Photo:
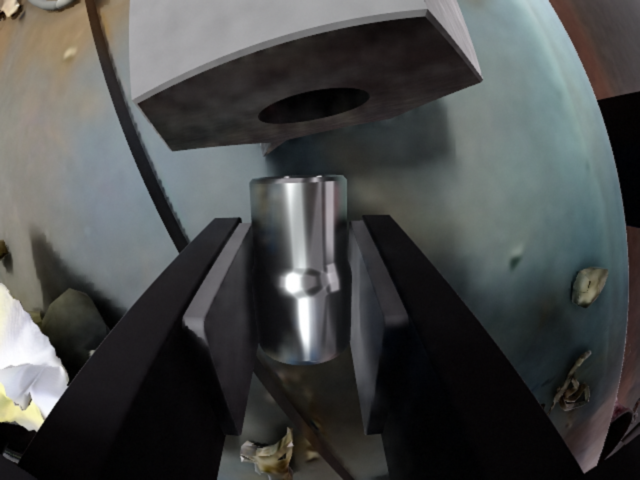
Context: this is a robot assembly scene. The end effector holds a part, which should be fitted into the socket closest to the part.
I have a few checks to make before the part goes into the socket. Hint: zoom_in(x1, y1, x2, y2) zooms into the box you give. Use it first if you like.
zoom_in(70, 60, 450, 440)
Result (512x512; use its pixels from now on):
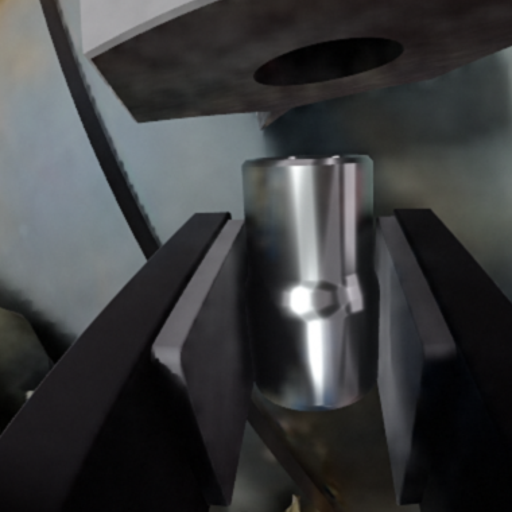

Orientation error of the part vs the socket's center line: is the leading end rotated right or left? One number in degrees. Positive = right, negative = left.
+9.8

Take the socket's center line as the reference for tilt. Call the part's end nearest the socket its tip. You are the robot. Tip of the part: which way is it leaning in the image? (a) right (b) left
a

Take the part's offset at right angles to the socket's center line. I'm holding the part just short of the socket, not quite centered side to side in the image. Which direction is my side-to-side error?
Leftward.

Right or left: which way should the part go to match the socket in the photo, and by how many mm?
Right, 6 mm

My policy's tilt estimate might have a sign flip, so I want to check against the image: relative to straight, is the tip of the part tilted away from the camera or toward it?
The tip is tilted toward the camera.

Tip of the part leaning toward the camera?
Yes

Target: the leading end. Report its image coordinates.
(306, 156)

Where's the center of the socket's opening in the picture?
(328, 64)

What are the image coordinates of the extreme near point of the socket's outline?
(328, 41)

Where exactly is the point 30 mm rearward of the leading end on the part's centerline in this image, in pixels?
(314, 337)

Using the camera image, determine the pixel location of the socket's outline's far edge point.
(329, 80)

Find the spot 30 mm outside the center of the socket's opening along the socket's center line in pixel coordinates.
(365, 248)

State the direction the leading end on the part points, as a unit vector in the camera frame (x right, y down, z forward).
[-0.02, -0.97, -0.24]

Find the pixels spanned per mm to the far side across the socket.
1.6

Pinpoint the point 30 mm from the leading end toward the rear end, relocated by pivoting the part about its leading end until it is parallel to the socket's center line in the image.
(344, 339)

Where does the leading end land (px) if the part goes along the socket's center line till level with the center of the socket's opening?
(289, 68)
